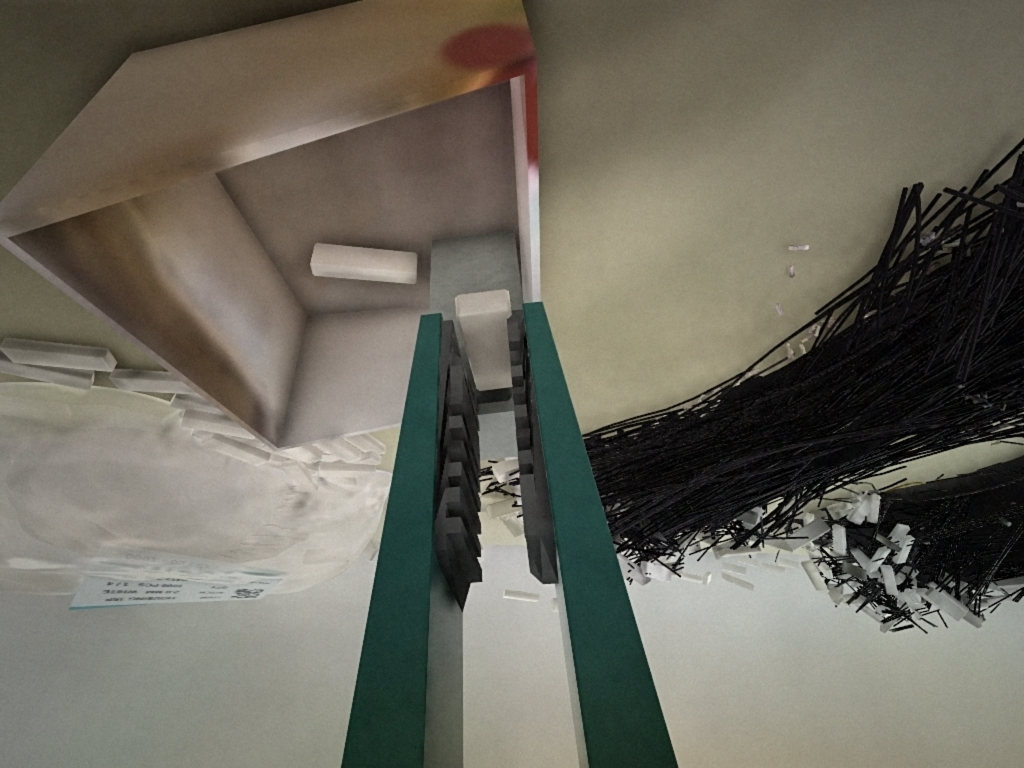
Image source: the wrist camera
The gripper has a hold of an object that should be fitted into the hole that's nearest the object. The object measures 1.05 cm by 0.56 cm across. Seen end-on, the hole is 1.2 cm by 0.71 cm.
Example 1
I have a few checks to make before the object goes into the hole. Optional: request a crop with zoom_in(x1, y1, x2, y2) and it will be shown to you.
zoom_in(390, 270, 590, 470)
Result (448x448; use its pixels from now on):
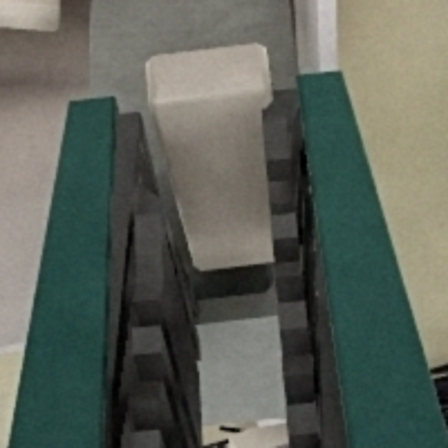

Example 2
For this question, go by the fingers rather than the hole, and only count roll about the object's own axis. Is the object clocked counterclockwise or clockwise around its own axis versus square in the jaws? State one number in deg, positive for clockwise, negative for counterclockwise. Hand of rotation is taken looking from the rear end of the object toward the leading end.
-1

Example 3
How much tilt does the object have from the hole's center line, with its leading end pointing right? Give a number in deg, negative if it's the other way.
-1

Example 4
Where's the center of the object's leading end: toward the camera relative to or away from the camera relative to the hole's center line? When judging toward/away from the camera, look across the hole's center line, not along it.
Away

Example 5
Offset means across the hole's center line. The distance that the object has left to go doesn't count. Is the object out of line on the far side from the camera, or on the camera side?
On the far side from the camera, 1.8 mm.

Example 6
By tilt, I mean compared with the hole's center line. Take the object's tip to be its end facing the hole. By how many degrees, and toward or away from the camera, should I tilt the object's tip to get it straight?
5 degrees, toward the camera.

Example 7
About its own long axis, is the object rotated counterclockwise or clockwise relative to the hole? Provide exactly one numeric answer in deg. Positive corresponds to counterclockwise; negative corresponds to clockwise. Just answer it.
1

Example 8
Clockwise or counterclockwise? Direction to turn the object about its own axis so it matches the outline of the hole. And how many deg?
Clockwise, 1 degree
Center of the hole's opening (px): [219, 270]
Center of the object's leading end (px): [239, 246]
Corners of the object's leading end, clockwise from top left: [191, 231], [282, 219], [288, 262], [195, 274]
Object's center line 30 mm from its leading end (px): [210, 86]
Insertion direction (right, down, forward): [0.08, 0.53, 0.84]
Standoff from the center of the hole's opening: 1.1 mm
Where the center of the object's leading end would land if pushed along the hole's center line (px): [240, 252]
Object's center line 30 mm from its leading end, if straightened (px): [200, 62]
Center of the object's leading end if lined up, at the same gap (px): [217, 265]
